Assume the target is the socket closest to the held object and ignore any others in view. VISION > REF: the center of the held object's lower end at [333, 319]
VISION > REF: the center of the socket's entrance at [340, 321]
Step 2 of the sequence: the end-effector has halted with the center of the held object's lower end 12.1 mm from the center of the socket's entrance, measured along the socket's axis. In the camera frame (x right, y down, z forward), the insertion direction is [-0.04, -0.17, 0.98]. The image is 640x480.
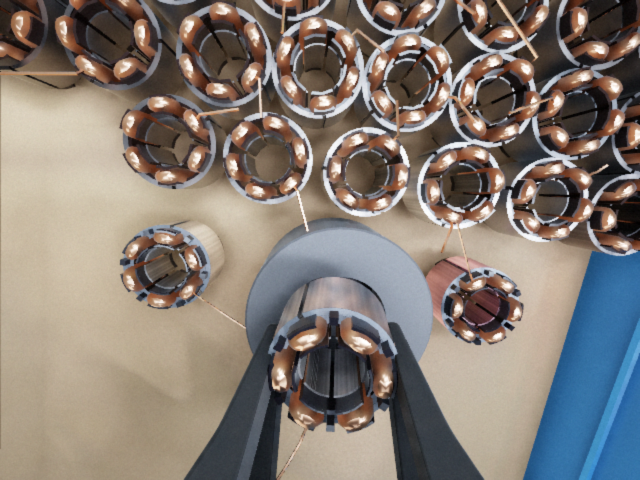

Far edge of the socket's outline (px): [350, 362]
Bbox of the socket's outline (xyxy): [294, 277, 385, 363]
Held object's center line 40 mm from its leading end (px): [331, 399]
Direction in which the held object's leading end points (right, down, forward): [0.06, -0.24, 0.97]
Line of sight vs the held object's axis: 28°
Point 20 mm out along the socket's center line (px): [346, 346]
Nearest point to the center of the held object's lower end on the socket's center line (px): [344, 335]
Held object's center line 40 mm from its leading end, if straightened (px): [348, 389]
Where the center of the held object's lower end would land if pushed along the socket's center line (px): [331, 307]
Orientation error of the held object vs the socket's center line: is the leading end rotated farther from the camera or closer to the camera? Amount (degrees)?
Closer, 3°
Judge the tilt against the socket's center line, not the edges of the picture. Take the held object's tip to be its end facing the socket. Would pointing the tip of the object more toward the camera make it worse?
Yes
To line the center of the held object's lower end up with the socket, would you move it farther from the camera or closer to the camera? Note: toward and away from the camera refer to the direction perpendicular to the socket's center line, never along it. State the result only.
Farther
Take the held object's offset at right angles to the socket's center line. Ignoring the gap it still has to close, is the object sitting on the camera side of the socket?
Yes
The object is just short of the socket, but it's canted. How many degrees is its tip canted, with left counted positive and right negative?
-7°
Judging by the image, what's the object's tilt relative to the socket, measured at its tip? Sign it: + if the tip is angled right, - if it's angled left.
7°
